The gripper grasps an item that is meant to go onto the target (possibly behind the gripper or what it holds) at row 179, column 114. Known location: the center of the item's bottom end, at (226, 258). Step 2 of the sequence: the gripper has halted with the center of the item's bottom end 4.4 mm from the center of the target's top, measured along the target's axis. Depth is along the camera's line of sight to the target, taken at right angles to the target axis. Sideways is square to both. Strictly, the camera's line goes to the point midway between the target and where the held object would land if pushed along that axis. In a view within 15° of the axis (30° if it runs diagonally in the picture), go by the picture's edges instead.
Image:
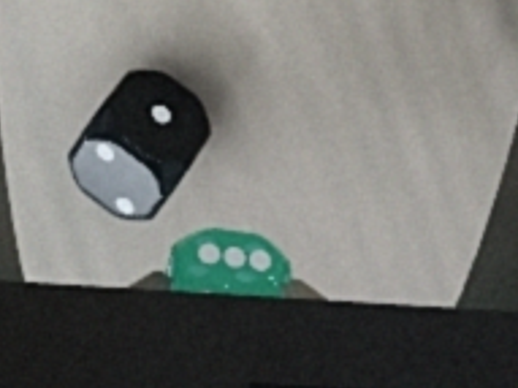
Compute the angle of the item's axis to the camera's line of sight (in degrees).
58

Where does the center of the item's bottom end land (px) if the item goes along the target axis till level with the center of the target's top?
(241, 232)

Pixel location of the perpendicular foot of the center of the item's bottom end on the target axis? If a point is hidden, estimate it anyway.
(97, 203)

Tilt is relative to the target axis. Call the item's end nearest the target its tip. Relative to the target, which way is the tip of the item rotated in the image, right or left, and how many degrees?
Left, 24 degrees
